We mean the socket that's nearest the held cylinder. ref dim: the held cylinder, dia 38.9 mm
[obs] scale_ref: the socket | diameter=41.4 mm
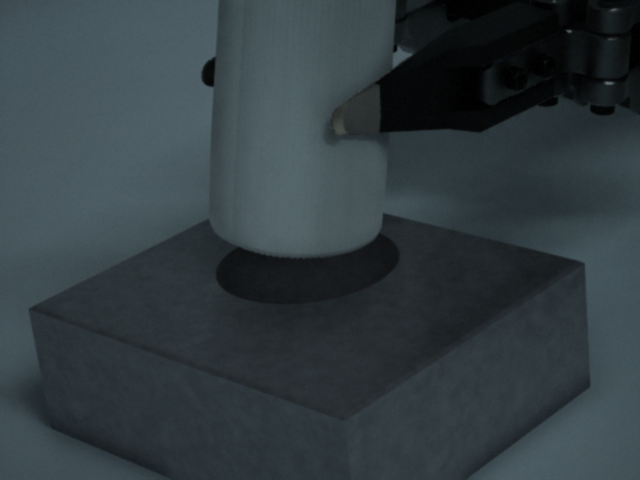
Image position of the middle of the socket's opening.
[307, 262]
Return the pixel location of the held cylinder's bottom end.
[295, 228]
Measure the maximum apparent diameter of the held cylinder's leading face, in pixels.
170
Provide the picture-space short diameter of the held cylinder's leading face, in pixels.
66
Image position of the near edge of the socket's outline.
[312, 302]
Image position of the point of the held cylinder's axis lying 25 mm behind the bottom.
[301, 121]
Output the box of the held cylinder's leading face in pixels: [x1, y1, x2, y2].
[210, 196, 379, 262]
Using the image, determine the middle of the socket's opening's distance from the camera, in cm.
37.9 cm
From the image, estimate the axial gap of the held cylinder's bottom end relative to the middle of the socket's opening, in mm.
8.0
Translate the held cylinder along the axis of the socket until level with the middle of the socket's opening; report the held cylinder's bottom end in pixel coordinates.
[299, 261]
